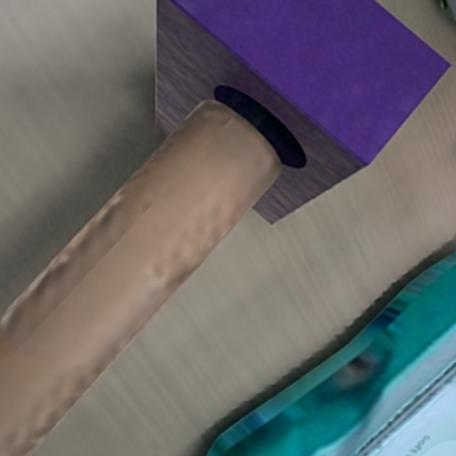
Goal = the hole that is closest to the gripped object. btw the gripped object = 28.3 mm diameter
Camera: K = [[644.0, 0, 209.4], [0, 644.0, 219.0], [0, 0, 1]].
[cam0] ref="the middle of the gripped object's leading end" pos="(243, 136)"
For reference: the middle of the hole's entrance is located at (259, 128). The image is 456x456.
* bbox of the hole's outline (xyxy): [214, 85, 306, 168]
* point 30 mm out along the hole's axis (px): (181, 217)
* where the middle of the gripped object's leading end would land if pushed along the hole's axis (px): (247, 130)
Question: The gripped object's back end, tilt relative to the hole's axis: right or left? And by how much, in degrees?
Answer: left, 1.4 degrees
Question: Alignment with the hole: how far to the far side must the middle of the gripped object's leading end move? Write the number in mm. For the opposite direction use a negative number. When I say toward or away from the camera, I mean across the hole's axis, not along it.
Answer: -8.5
